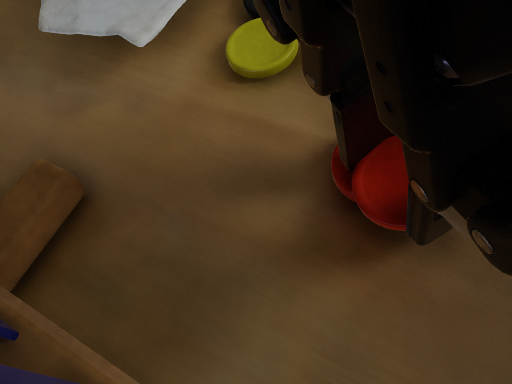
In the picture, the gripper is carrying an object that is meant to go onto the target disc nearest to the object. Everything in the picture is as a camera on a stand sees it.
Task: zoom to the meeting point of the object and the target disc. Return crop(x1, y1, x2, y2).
crop(260, 100, 500, 340)
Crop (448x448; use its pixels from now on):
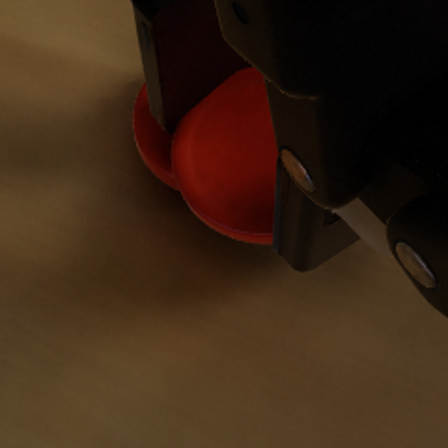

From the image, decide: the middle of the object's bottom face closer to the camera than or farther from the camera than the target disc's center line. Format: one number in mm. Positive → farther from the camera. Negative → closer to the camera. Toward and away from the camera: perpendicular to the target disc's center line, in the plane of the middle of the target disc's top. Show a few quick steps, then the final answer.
Lower end at (267, 158), target disc at (218, 111)
Gap along the axis ≈ 3.1 mm
Pushed straight on, it lands at (266, 167)
Its miss has a component of 54.2 px closer to the camera
Scale that way ≈ 4.74 px/mm
Offset = 54.2 / 4.74 = 11.4 mm
Final answer: -11.4

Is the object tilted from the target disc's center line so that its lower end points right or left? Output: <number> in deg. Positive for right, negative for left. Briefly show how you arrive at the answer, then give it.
Lower end at (267, 158)
10 mm back along its center line: (260, 135)
If it were straight, that would be at (269, 129)
The difference has a component of 9.1 px left
At about 6.31 px/mm, that's 9.1 / 6.31 = 1.4 mm
Its top leans asin(1.4 / 10) = 8° that way, so its lower end points right
Final answer: 8

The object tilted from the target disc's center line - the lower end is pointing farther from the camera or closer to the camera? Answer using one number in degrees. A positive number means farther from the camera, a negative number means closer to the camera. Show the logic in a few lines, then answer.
Lower end at (267, 158)
10 mm back along its center line: (260, 135)
If it were straight, that would be at (269, 129)
The difference has a component of 6.1 px closer to the camera
At about 5.2 px/mm, that's 6.1 / 5.2 = 1.2 mm
Its top leans asin(1.2 / 10) = 7° that way, so its lower end points farther from the camera
Final answer: 7

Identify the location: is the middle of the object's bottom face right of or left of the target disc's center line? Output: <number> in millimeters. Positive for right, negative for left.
8.9
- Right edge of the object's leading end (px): (365, 156)
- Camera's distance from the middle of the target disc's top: 17.1 cm
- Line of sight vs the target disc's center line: 32 deg
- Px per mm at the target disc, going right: 5.5
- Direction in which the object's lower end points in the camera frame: [0.37, 0.37, 0.85]
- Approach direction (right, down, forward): [0.22, 0.47, 0.85]
